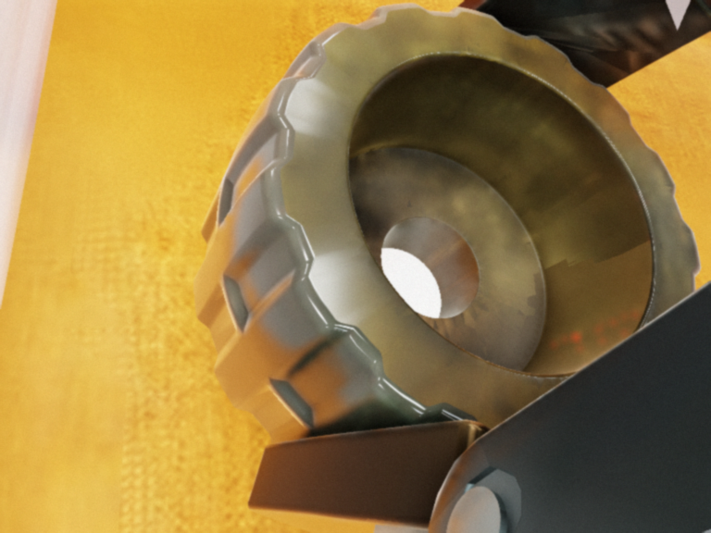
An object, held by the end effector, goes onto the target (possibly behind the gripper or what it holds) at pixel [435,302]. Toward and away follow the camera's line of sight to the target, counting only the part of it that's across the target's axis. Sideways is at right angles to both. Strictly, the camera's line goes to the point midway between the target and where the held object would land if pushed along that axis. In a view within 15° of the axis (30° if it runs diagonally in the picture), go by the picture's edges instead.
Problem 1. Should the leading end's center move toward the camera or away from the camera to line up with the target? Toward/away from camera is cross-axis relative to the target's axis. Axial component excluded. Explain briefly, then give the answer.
Leading end at [394, 295], target at [435, 302]
Gap along the axis ≈ 3.3 mm
Pushed straight on, it lands at [386, 303]
Its miss has a component of 38.4 px toward the camera
Scale that way ≈ 5.2 px/mm
Offset = 38.4 / 5.2 = 7.4 mm
Answer: Away
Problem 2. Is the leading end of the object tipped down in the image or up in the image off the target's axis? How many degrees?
Up, 2°
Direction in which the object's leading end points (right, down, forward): [-0.38, 0.38, 0.84]
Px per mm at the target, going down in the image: 6.2
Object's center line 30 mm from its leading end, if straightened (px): [499, 201]
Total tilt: 2°
